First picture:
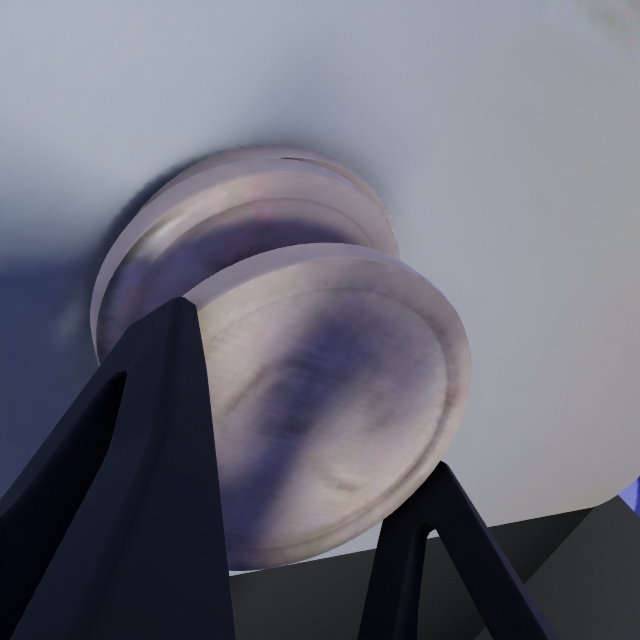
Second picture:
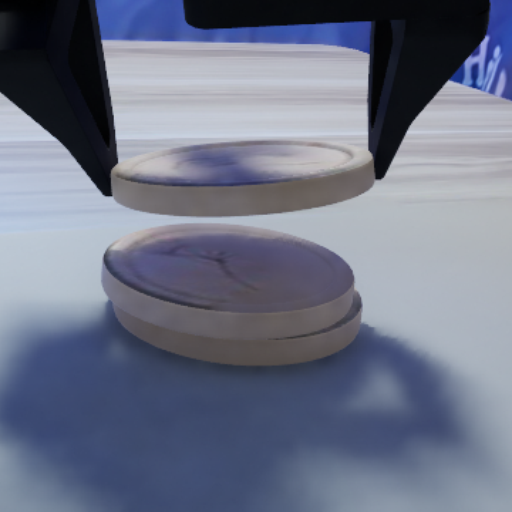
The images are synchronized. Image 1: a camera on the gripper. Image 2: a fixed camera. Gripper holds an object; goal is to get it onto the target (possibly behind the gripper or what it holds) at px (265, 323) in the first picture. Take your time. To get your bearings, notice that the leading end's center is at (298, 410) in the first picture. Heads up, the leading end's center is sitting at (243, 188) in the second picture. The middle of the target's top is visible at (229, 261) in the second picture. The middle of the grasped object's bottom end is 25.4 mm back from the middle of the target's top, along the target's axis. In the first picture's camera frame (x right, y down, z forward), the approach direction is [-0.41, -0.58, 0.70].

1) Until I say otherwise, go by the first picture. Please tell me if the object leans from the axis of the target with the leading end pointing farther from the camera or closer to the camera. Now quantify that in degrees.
9° farther
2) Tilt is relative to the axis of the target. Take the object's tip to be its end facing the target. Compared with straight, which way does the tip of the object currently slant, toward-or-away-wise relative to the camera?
Away from the camera
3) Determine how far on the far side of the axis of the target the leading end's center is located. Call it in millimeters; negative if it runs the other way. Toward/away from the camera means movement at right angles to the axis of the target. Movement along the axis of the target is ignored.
+3.9
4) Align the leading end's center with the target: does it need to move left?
No
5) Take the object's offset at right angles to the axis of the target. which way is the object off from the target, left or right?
left
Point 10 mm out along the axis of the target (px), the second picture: (231, 231)
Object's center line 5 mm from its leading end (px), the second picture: (242, 172)
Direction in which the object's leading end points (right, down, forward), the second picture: [0.06, 0.98, 0.18]
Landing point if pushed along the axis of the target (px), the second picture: (236, 267)
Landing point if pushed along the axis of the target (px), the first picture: (259, 340)
